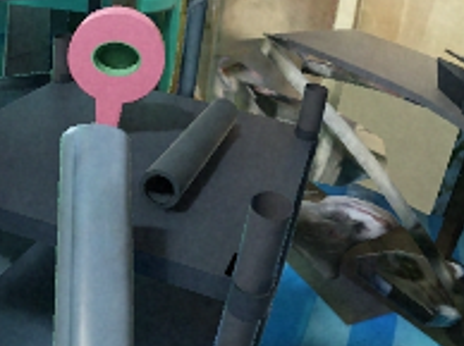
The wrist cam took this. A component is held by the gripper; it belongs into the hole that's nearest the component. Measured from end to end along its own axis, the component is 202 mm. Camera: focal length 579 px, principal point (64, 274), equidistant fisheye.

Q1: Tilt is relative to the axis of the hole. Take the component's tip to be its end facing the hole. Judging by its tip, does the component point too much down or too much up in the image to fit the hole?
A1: up
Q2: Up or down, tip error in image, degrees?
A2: Up 29°
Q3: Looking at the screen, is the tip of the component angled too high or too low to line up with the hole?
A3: Too high
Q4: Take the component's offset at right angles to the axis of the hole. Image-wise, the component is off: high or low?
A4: High
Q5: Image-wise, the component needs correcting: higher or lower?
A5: Lower
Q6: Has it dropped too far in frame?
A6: No
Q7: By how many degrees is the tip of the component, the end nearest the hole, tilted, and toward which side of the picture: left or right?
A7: 5° to the left
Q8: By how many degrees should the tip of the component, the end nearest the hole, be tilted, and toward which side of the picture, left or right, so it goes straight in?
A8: 5° to the right
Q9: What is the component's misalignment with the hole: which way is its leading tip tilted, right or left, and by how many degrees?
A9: Left, 5 degrees
